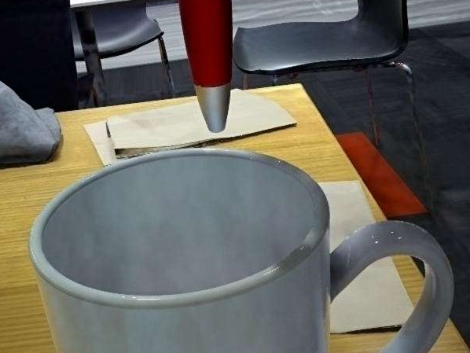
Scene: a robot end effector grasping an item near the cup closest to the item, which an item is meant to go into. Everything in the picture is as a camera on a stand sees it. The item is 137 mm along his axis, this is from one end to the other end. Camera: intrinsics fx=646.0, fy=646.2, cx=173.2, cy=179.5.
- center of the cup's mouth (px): [175, 210]
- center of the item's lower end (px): [216, 130]
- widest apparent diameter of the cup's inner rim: 278 px
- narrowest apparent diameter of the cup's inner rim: 138 px
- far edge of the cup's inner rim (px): [173, 153]
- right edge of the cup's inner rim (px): [313, 194]
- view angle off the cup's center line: 60.5 degrees
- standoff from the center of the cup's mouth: 26 mm
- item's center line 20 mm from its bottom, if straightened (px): [210, 60]
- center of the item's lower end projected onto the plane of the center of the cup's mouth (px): [224, 210]
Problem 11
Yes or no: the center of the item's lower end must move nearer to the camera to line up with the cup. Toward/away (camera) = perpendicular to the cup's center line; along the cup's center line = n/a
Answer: no
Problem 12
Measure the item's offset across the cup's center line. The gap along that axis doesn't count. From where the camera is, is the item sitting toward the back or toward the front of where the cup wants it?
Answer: front
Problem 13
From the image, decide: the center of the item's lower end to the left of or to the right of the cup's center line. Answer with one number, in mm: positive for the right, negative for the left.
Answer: +14
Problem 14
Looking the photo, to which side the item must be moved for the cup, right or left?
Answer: Left
